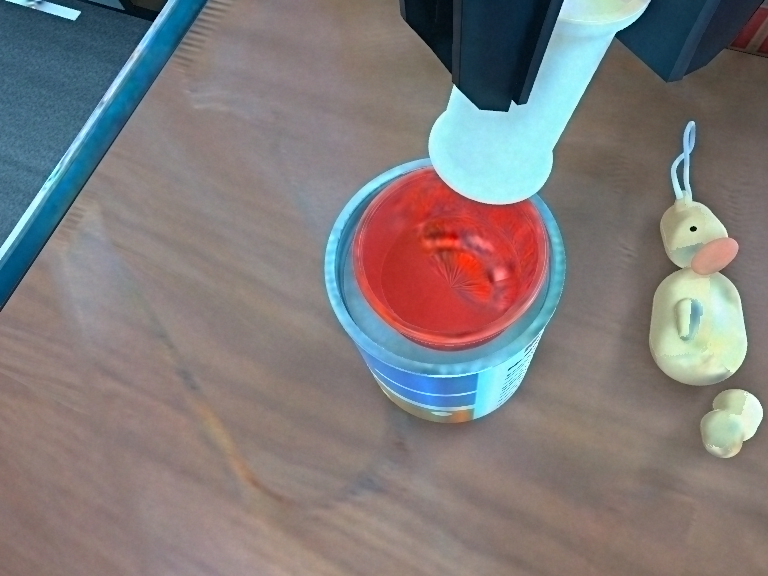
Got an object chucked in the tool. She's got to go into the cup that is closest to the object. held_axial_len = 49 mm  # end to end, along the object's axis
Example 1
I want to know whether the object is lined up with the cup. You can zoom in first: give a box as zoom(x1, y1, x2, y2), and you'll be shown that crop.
zoom(220, 0, 650, 430)
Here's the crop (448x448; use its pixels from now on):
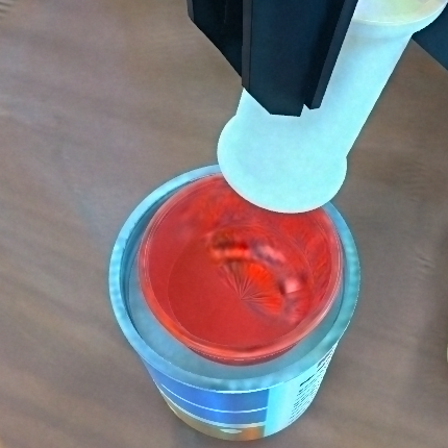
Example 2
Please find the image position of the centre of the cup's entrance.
(238, 257)
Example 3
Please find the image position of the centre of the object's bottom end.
(280, 160)
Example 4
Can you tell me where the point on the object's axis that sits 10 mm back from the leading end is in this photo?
(292, 130)
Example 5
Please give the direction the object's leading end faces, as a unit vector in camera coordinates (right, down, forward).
[-0.10, 0.44, 0.89]
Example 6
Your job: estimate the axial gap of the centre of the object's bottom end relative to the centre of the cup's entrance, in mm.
10.2
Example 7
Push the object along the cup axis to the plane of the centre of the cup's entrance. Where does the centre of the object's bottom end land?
(278, 184)
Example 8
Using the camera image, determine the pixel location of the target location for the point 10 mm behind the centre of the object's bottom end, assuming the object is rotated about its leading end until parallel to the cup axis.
(282, 132)
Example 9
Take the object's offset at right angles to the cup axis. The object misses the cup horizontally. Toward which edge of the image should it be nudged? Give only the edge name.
left
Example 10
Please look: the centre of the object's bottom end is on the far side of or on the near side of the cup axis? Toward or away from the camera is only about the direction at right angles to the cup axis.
far side
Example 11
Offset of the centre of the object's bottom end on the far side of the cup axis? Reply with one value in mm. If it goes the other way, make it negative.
+19.4
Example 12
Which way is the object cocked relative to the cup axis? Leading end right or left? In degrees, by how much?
12 degrees left
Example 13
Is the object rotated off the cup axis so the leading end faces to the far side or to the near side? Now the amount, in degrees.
5 degrees to the near side
